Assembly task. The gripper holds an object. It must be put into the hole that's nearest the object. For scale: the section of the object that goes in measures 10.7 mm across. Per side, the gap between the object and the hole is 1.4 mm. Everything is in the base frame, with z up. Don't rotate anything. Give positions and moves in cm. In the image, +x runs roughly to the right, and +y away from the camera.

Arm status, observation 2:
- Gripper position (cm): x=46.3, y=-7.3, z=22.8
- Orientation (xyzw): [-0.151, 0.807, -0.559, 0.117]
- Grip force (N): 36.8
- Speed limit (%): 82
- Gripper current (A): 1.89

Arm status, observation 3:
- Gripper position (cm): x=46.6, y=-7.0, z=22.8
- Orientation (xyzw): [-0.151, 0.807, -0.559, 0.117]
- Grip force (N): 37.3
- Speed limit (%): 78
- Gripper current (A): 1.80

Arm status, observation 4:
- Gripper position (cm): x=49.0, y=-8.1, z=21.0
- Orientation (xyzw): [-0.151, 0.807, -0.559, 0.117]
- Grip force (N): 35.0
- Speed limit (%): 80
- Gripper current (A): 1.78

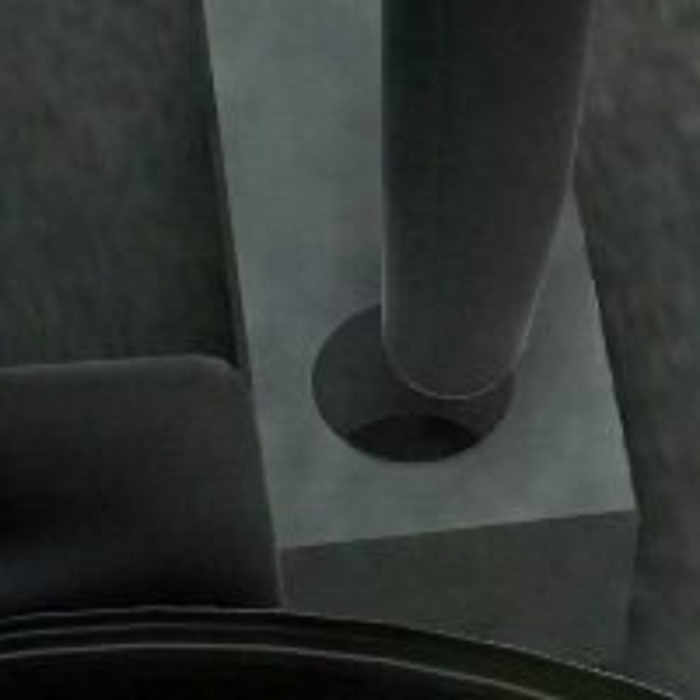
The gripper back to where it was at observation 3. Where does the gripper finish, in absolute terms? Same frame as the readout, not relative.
x=46.6, y=-7.0, z=22.8
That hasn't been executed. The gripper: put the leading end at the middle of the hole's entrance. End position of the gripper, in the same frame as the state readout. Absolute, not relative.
x=48.7, y=-8.2, z=20.7
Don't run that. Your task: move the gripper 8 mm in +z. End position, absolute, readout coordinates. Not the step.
x=49.0, y=-8.1, z=21.8
